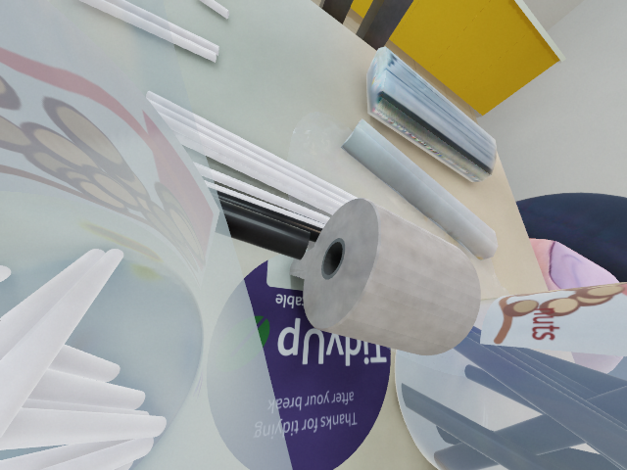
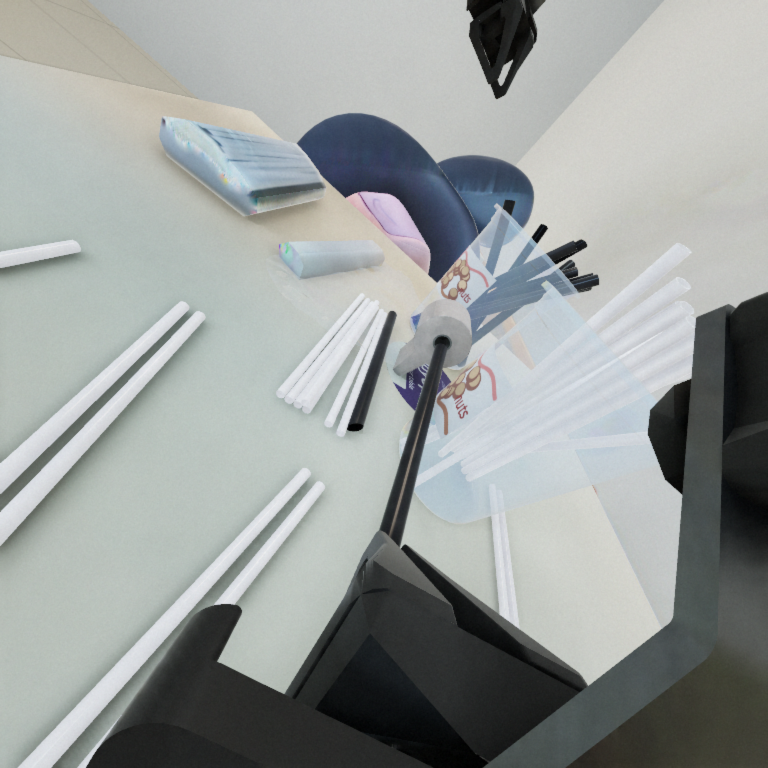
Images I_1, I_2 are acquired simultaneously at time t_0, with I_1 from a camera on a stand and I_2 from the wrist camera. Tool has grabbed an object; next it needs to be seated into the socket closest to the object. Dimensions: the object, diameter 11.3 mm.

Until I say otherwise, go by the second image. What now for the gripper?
Tilt the object's rear end 4.3° to the right and 4.5° nearer to the camera, pivoting on its leading end. Then push it straight in.
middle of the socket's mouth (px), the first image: (332, 258)
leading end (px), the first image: (304, 246)
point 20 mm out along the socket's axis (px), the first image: (286, 240)
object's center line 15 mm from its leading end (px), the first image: (266, 232)
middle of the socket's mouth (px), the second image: (442, 343)
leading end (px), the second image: (440, 349)
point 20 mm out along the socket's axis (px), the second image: (441, 353)
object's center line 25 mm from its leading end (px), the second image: (436, 364)
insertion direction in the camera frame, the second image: [0.21, -0.54, 0.82]
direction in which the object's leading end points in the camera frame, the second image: [0.28, -0.59, 0.76]
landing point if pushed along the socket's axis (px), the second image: (441, 343)
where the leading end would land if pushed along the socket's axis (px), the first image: (332, 256)
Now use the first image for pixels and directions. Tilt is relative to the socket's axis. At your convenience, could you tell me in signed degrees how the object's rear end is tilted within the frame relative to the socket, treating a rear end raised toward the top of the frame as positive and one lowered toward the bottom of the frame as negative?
-2.1°
